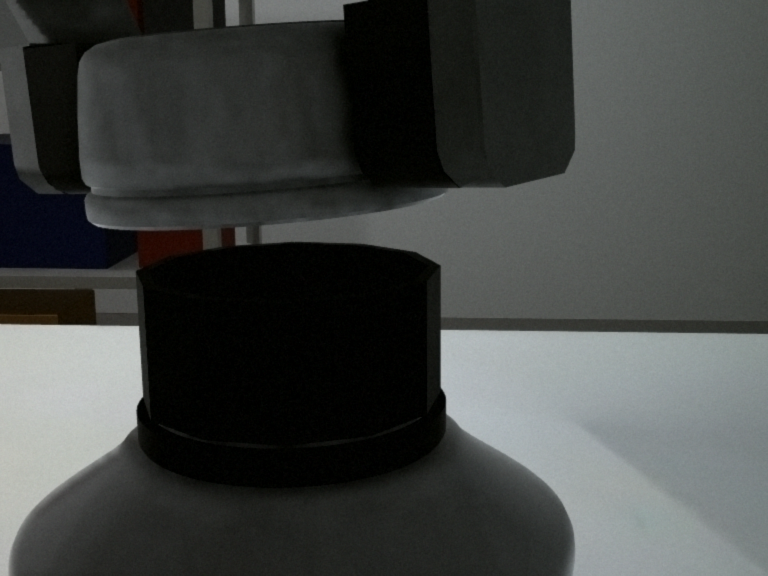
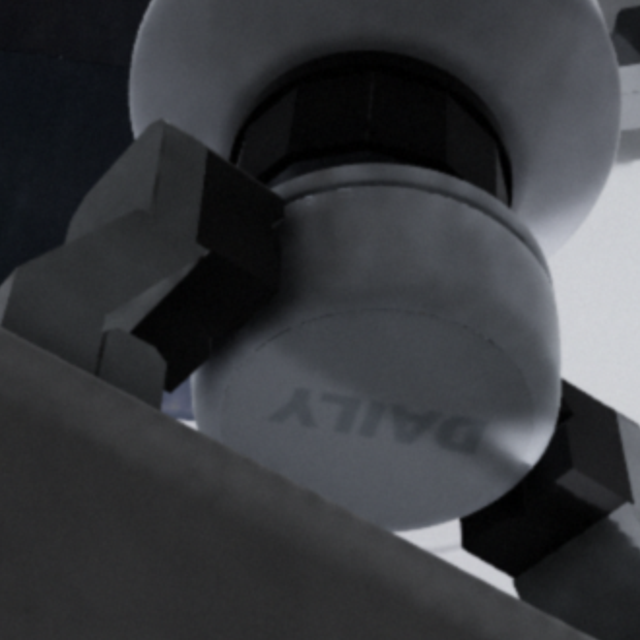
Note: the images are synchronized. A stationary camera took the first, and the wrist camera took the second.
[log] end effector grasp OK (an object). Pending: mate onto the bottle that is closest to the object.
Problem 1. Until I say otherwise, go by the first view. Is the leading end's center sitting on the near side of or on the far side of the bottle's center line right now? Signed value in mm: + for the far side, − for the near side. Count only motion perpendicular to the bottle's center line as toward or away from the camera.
0.3
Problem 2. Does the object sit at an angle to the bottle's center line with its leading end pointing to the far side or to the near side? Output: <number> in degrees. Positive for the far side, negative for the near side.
-3
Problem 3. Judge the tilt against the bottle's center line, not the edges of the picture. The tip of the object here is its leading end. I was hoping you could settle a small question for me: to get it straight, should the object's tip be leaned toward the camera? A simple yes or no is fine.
No
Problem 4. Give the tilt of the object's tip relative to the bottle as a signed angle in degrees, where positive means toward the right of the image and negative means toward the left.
+4°
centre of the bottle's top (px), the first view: (288,267)
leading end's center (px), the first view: (270,205)
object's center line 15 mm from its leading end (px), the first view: (258,70)
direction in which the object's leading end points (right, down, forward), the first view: [0.07, 0.98, 0.17]
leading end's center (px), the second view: (376,305)
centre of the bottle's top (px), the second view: (363,265)
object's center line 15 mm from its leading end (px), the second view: (377,399)
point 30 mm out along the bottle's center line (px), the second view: (346,446)
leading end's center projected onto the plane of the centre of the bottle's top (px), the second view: (379,267)
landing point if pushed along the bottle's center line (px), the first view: (272,267)
